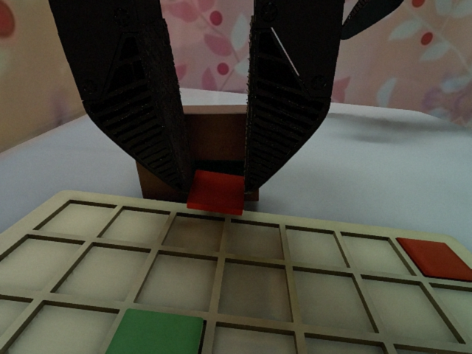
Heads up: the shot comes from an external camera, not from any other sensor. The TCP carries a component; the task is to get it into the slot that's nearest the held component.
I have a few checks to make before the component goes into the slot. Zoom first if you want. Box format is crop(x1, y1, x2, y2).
crop(140, 120, 280, 260)
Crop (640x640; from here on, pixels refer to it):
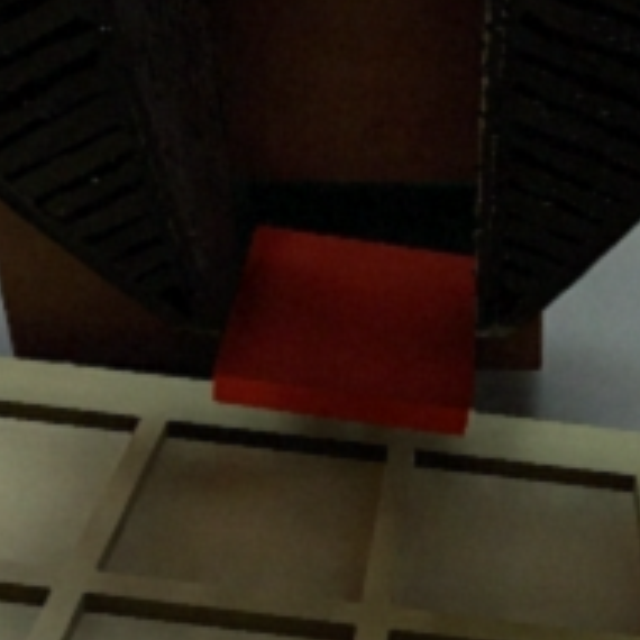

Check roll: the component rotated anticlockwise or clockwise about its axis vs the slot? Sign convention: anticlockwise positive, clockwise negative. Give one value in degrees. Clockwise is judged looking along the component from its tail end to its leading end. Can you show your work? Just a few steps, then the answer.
Across its leading end, its midline runs from (256, 238) to (475, 270)
Matched to the slot, that would run from (256, 254) to (476, 254)
So it's rolled about 10° clockwise
Answer: -10

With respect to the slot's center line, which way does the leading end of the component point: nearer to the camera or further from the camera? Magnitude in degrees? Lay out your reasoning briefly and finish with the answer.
Leading end at (366, 254)
20 mm back along its center line: (346, 370)
If it were straight, that would be at (340, 341)
The difference has a component of 26.9 px further from the camera
At about 8.54 px/mm, that's 26.9 / 8.54 = 3.1 mm
Its tail end leans asin(3.1 / 20) = 9° that way, so its leading end points nearer to the camera
Answer: nearer, 9°

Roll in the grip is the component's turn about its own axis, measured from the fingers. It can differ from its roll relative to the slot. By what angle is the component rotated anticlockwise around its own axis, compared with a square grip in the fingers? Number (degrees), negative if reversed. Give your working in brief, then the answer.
Across its leading end, its midline runs from (256, 238) to (475, 270)
Square in the fingers, that would run from (256, 253) to (476, 254)
So it's rolled about 10° clockwise
Answer: -10

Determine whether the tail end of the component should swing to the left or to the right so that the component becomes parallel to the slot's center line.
left

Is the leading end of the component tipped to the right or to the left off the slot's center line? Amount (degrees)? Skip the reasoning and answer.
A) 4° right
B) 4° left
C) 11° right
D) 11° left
B
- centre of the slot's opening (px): (352, 221)
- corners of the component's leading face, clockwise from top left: (256, 225), (477, 257), (472, 282), (255, 250)
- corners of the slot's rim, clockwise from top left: (222, 186), (480, 187), (481, 257), (230, 254)
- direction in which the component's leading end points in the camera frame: [0.05, -0.59, 0.81]
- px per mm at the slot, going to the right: 8.3
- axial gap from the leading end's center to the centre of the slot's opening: 7.8 mm
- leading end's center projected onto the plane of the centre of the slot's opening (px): (374, 226)
